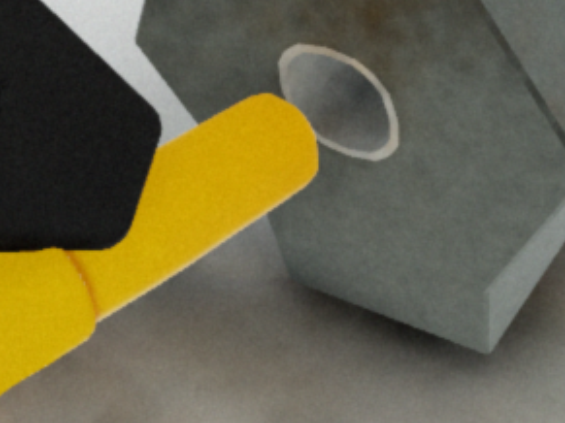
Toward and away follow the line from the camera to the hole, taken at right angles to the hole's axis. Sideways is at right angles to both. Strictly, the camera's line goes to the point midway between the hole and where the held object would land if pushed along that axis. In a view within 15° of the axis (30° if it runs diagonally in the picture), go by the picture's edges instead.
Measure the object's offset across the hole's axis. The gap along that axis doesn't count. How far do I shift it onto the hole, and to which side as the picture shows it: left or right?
1.5 mm to the right
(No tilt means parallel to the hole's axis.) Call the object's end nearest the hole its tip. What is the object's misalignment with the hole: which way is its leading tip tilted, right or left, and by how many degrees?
Right, 14 degrees
